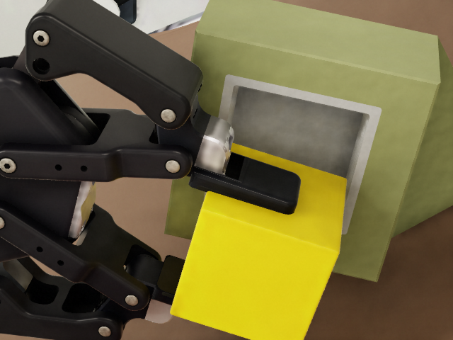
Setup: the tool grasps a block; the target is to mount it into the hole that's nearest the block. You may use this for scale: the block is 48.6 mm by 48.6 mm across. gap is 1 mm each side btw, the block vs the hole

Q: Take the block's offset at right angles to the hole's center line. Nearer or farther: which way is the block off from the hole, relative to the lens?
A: Farther

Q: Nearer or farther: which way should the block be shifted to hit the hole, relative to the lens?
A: Nearer

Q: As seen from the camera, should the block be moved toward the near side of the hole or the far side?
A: near

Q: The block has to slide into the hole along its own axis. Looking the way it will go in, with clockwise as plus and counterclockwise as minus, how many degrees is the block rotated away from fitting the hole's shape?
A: +6°

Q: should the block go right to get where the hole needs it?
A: yes

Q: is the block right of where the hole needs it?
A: no
